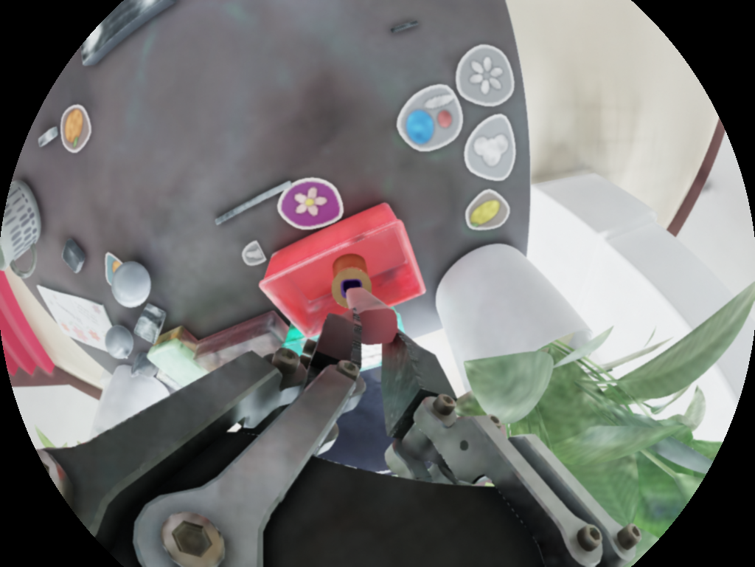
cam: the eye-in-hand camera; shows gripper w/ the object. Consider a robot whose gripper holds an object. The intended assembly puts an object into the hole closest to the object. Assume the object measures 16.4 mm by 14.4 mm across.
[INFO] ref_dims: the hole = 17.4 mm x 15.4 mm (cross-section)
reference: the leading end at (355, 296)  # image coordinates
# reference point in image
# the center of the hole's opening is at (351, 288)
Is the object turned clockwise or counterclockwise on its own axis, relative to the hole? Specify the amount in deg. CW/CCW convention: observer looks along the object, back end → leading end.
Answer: 1 degree counterclockwise
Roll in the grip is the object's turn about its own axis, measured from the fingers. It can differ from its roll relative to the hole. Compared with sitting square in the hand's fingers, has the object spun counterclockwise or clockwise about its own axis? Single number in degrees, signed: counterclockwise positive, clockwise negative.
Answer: 28
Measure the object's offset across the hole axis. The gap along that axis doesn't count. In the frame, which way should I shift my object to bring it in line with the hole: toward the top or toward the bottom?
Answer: top
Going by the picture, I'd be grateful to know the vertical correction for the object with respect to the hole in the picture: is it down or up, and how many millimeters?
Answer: Up, 3.8 mm
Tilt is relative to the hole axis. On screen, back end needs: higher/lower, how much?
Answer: Lower, 3°
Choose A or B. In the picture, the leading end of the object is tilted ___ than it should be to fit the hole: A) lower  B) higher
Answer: A
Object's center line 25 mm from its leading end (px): (358, 299)
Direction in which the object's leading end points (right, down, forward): [-0.15, -0.05, 0.99]
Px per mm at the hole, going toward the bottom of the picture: 1.1
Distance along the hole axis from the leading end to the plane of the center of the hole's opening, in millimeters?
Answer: Unclear from nearly end-on: about 7 to 32 mm. A look from the side would settle it.
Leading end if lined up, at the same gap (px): (351, 291)
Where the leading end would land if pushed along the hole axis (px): (355, 292)
